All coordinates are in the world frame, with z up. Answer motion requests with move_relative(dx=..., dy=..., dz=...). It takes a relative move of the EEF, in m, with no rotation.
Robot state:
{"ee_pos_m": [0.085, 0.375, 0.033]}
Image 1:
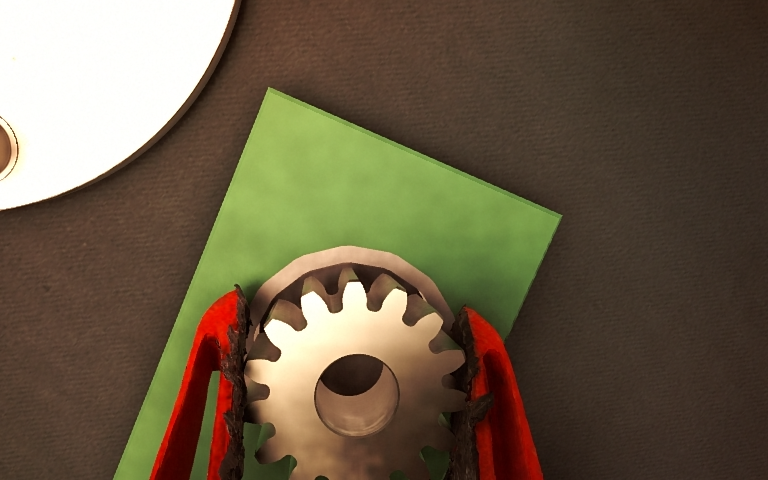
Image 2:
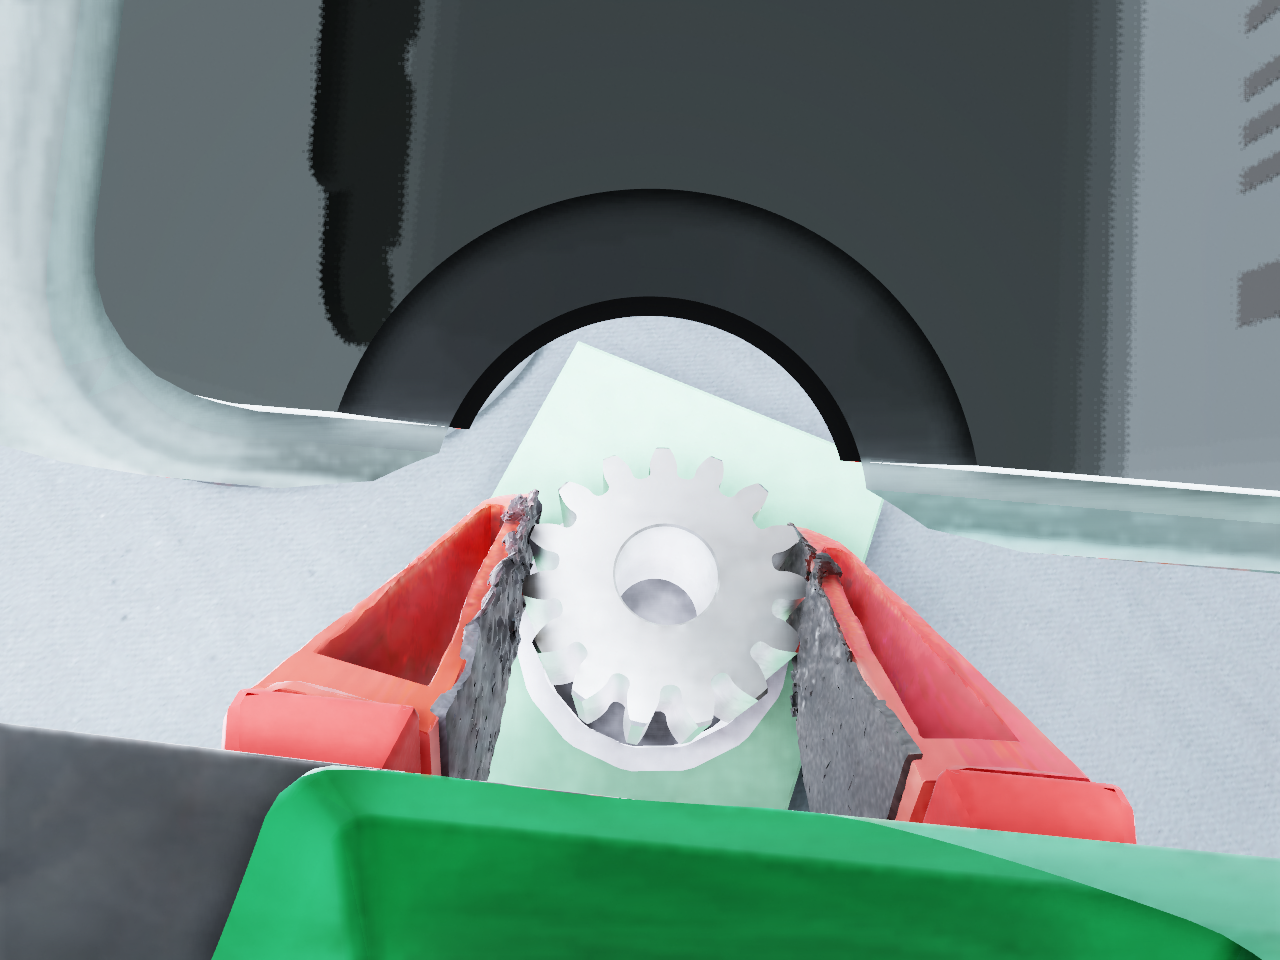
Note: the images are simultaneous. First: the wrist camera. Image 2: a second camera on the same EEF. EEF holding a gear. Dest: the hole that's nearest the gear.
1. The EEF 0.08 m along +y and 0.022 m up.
move_relative(dx=0.000, dy=0.080, dz=0.022)
